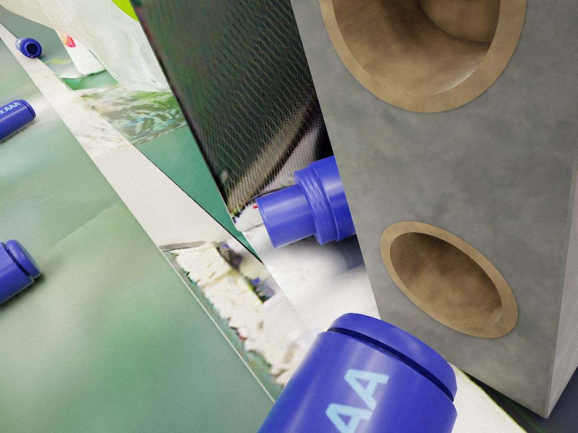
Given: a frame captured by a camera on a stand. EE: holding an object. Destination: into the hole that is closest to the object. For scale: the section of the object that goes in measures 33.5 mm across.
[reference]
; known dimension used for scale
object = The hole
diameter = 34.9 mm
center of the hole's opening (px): (440, 281)
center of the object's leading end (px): (395, 345)
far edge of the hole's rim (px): (422, 303)
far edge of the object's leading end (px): (383, 357)
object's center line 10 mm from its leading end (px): (376, 386)
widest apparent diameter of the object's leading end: 133 px
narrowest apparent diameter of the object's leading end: 38 px
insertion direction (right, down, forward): [0.70, -0.59, 0.40]
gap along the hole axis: 30 mm
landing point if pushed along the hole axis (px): (466, 260)
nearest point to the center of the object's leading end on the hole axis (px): (375, 357)
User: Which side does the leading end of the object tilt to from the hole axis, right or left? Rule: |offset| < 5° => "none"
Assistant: left
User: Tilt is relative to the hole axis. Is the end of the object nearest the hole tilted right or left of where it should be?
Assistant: left
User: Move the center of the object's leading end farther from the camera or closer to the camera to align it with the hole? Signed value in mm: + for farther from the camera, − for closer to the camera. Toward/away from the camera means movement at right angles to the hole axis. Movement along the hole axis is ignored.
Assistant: 15
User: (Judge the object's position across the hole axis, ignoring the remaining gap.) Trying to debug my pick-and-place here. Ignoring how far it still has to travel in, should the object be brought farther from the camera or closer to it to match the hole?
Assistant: Farther
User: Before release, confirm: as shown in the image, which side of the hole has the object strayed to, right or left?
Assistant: Right
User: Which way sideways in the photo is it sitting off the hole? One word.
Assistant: right
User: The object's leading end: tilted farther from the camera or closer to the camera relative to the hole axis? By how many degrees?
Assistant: closer, 4°
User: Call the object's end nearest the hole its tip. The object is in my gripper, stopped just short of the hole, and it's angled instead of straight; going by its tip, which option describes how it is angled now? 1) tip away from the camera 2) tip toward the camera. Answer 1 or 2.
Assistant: 2
